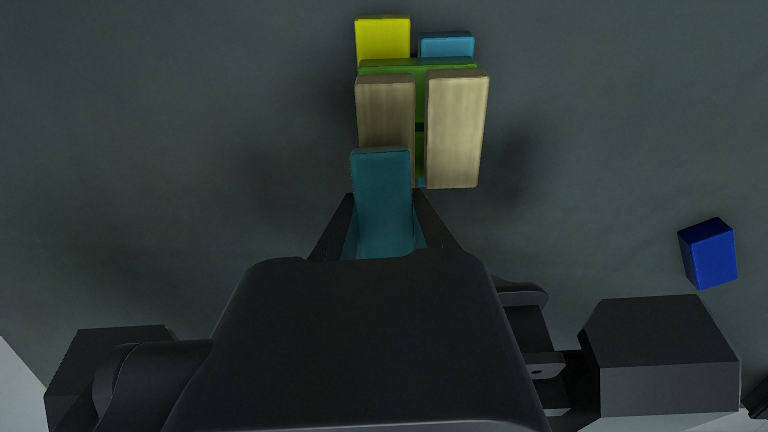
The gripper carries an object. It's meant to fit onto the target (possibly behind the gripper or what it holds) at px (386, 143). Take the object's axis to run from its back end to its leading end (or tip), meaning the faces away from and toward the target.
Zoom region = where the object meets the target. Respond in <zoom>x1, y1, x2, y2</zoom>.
<zoom>220, 70, 530, 380</zoom>
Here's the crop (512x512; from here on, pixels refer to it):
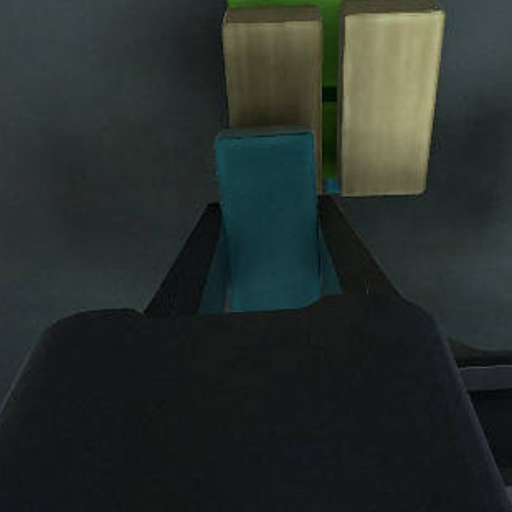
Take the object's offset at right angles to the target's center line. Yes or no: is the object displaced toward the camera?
No
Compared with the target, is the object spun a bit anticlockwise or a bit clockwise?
anticlockwise
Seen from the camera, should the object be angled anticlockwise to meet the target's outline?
No
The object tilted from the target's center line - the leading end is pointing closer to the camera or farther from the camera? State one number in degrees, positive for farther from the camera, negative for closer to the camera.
15.6
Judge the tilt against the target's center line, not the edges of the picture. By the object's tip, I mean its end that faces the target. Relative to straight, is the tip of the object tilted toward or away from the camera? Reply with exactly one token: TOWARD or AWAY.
AWAY
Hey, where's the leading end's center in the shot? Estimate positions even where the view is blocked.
(271, 218)
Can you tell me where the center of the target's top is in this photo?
(275, 121)
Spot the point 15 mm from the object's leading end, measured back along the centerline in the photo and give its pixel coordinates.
(271, 235)
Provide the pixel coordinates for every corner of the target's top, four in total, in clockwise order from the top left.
(219, 24), (323, 19), (322, 202), (236, 204)
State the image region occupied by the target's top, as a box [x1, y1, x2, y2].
[219, 19, 323, 204]
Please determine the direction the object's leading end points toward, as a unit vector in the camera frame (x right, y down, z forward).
[0.01, -0.36, 0.93]
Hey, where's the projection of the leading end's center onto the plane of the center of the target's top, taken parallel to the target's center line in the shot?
(272, 201)
